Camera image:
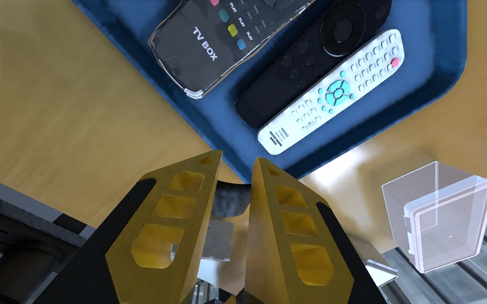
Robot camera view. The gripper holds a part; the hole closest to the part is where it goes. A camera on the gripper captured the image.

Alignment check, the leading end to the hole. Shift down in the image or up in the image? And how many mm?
10 mm up
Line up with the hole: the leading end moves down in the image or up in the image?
Up
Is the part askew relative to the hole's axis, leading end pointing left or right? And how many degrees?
9 degrees right
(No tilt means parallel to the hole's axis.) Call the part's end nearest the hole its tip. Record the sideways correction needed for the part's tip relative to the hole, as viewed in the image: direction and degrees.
Left, 9°
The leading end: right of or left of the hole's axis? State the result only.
Right
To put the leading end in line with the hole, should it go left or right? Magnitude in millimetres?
3 mm left
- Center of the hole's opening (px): (201, 224)
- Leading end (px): (221, 213)
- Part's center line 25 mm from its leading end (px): (224, 203)
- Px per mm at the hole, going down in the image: 0.8
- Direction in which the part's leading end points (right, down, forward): [-0.19, 0.60, 0.78]
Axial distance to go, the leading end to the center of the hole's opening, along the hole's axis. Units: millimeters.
Unclear when looking along the axis: probably 82 to 108 mm. A look from the side would settle it.
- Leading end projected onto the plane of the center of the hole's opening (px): (202, 233)
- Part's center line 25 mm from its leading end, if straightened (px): (229, 204)
